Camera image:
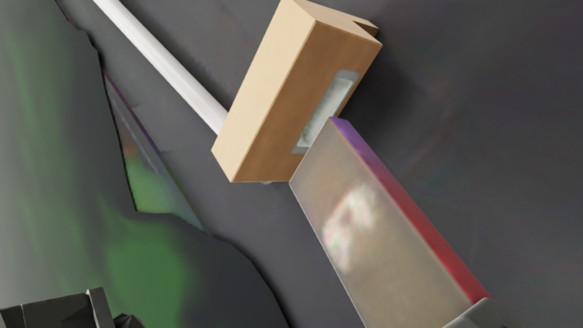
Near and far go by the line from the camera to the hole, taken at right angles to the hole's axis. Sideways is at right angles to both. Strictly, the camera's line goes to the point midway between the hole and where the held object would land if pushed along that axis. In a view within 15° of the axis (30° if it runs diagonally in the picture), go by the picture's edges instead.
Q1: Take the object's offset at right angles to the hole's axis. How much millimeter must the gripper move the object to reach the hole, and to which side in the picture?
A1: 18.2 mm to the right
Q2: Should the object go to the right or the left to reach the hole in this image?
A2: The right
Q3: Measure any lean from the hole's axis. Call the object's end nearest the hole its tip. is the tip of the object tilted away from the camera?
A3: yes
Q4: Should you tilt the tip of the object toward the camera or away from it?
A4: toward
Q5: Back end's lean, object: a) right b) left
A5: b
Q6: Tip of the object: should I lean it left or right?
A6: Left.
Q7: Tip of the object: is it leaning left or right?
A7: Right.
